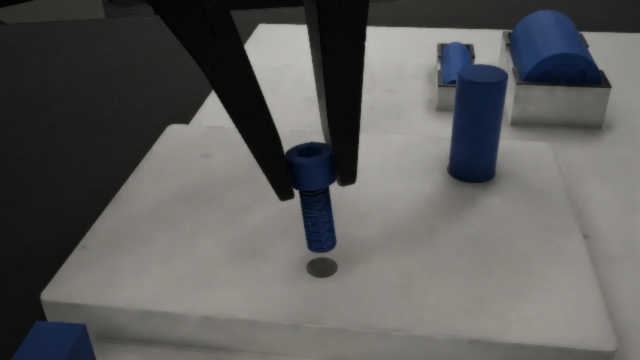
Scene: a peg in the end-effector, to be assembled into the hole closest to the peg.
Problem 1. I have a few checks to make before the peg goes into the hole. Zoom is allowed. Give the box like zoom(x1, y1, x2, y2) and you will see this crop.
zoom(290, 160, 450, 320)
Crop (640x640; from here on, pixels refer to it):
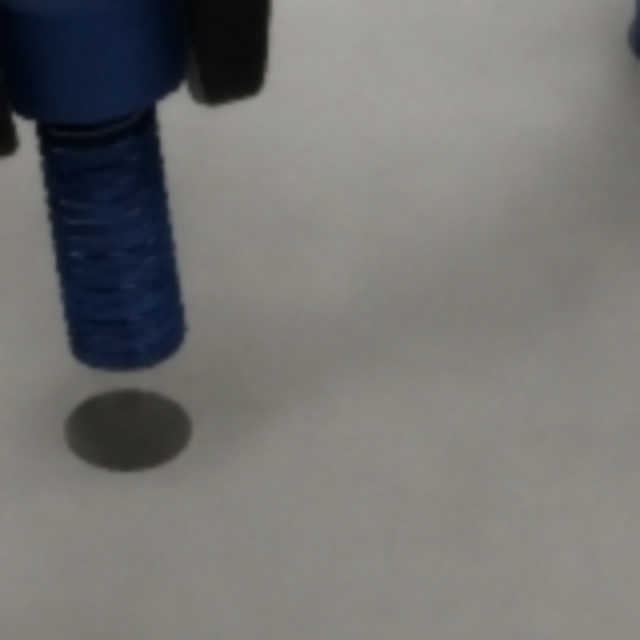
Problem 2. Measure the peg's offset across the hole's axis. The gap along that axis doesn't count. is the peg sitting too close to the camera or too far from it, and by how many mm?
too close to the camera, 1.8 mm
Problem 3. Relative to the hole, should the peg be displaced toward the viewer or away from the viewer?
Away from the viewer
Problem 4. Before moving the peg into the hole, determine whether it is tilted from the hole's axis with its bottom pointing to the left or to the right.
right
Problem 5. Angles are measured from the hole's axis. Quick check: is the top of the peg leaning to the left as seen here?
Yes.
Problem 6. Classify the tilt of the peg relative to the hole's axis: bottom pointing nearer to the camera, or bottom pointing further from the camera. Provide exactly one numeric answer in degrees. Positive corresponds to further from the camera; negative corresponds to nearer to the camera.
-4
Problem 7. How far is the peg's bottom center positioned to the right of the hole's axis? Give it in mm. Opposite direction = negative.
0.2
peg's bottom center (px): [128, 343]
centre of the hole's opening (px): [127, 428]
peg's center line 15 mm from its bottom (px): [101, 154]
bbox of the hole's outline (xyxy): [65, 389, 190, 469]
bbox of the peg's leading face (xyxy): [70, 310, 187, 377]
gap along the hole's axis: 9.0 mm
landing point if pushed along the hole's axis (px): [131, 444]
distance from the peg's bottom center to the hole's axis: 1.8 mm
